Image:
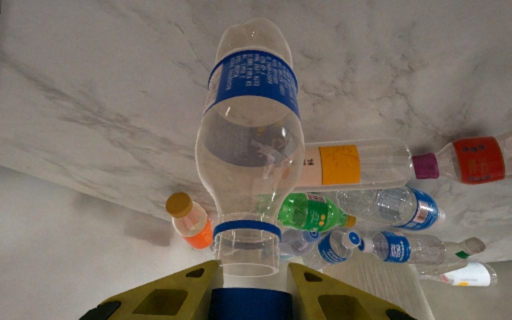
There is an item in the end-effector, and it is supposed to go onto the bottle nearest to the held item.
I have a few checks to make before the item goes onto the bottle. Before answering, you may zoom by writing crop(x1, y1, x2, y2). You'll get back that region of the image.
crop(160, 150, 330, 320)
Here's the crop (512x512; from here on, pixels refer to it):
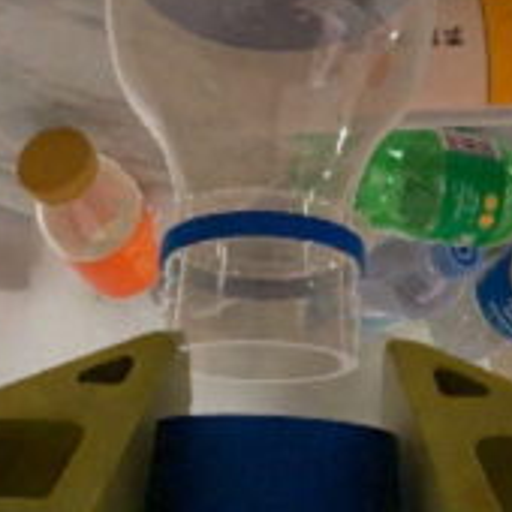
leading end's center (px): (272, 433)
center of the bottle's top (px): (258, 365)
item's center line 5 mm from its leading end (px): (269, 487)
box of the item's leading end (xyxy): [144, 413, 399, 449]
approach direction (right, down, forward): [0.03, -0.80, 0.60]
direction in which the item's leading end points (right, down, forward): [0.04, -0.79, 0.61]
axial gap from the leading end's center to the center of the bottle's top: 7.8 mm
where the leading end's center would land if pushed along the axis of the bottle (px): (274, 357)
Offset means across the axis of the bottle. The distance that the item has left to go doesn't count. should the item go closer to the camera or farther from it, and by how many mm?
farther from the camera, 5.0 mm
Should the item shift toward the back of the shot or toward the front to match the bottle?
Toward the back
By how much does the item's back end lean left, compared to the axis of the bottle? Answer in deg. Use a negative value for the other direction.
+1
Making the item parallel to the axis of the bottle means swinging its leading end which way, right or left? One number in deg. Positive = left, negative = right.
+1
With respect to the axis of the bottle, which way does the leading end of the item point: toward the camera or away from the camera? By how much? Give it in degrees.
0°
